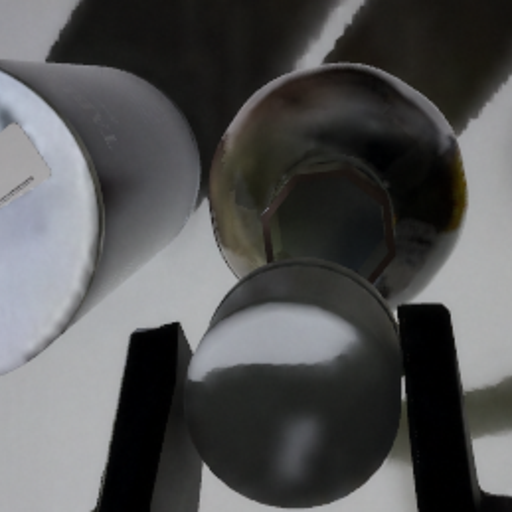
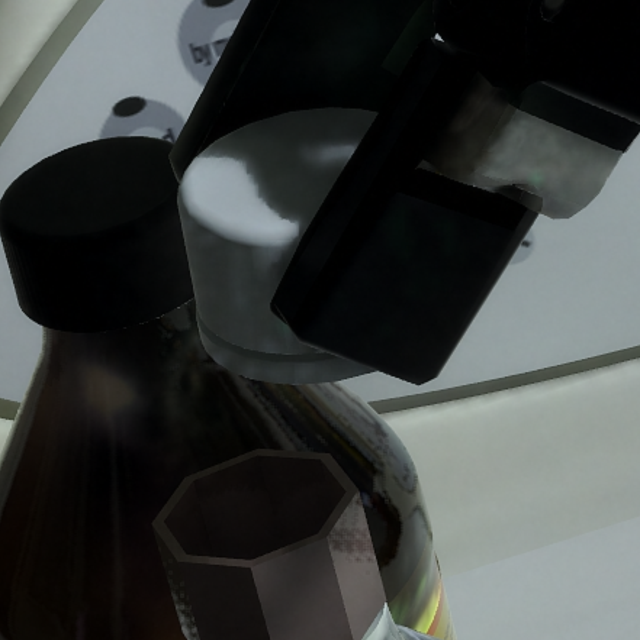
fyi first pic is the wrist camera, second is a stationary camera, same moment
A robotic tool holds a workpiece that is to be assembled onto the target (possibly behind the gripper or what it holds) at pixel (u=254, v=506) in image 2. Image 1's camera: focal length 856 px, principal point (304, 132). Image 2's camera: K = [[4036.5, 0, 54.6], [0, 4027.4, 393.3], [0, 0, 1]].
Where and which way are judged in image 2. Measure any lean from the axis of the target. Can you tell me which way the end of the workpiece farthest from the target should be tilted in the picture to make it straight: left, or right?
Left

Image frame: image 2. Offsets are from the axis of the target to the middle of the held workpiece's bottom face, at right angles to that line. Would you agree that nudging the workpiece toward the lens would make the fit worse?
Yes

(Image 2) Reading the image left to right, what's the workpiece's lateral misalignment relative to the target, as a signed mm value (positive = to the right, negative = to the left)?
+14.5 mm

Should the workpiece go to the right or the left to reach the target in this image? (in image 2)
The left

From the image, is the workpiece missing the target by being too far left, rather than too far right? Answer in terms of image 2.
No
